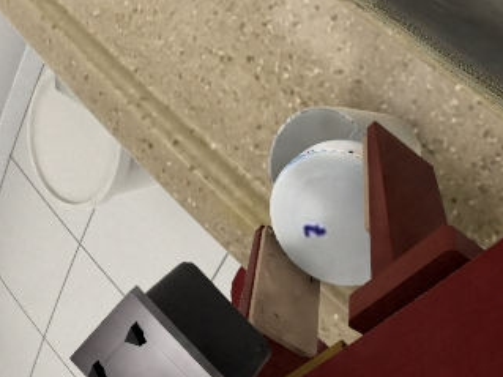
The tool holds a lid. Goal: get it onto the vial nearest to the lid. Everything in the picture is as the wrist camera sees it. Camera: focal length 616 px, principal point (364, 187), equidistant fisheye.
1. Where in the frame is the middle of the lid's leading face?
(347, 208)

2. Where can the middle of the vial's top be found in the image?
(319, 167)

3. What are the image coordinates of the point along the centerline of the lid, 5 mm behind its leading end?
(341, 214)

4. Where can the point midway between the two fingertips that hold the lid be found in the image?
(340, 202)

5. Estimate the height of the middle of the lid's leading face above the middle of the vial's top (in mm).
7.5 mm

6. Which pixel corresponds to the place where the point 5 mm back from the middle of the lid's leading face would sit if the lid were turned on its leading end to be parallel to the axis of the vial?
(339, 211)

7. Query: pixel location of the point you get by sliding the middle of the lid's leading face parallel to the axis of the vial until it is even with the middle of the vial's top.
(357, 205)

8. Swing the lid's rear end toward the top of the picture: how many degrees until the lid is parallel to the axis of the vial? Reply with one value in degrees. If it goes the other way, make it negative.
13.6

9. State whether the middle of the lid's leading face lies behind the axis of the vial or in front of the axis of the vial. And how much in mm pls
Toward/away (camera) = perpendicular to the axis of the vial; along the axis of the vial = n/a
In front, 10.0 mm

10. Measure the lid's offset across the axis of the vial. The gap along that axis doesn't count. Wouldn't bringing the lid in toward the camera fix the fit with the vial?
No

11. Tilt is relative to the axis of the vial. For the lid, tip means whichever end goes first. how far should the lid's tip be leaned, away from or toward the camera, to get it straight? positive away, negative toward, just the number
-2.5°

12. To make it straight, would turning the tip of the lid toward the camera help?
Yes
